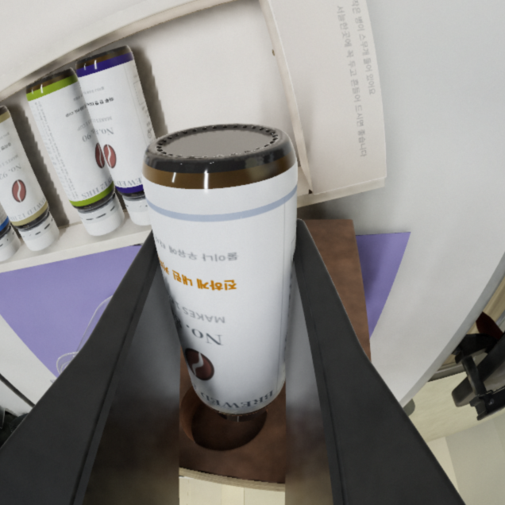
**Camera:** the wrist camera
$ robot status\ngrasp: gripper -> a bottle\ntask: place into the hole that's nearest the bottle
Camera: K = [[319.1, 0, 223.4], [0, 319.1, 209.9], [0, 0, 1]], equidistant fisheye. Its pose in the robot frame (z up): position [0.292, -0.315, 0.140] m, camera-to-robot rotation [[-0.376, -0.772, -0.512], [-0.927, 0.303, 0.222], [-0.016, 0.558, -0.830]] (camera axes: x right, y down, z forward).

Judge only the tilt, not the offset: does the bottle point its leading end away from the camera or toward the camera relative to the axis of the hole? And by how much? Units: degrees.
toward, 4.9°
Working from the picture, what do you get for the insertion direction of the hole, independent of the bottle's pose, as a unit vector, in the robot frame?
[-0.97, 0.23, 0.00]
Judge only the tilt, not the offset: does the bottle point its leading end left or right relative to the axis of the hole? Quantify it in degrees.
left, 6.0°
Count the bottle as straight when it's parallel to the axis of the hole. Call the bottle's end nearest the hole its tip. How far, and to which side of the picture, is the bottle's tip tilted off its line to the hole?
6.0° to the left
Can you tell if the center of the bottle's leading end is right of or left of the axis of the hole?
right
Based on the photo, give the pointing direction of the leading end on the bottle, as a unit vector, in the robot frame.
[-0.95, 0.30, 0.11]
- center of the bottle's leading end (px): (240, 394)
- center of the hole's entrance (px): (222, 409)
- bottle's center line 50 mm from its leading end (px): (227, 249)
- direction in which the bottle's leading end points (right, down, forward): [0.08, 0.89, 0.46]
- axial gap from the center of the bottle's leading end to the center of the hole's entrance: 11.4 mm
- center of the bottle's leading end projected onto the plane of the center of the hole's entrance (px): (244, 408)
